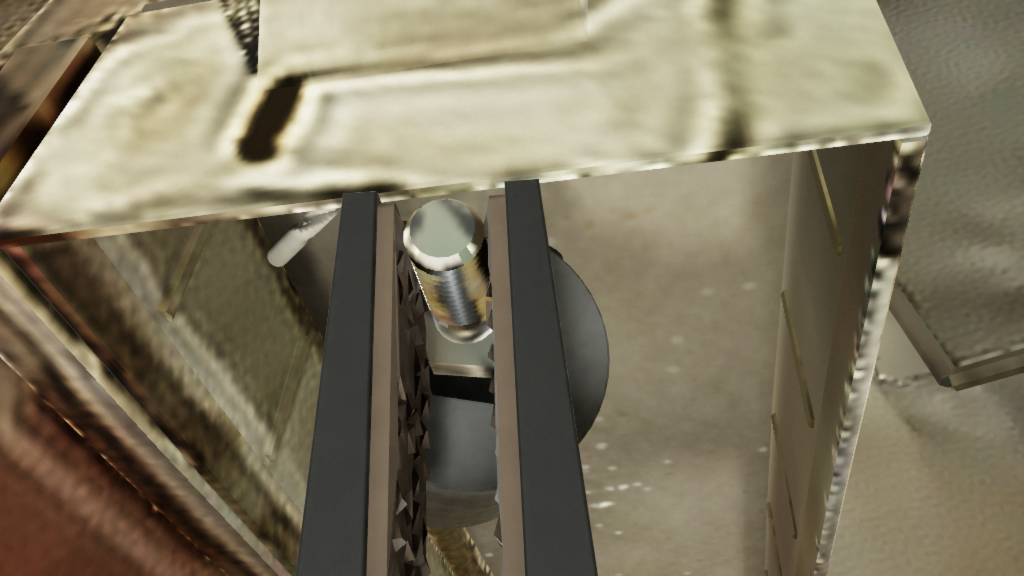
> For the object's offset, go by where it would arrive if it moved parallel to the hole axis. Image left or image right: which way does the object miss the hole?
Image left
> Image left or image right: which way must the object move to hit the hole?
Image right
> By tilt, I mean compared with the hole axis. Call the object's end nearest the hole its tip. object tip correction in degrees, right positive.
-11
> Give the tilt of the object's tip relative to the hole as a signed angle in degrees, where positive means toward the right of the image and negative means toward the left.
+11°
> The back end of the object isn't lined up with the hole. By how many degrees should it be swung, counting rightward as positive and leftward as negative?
+11°
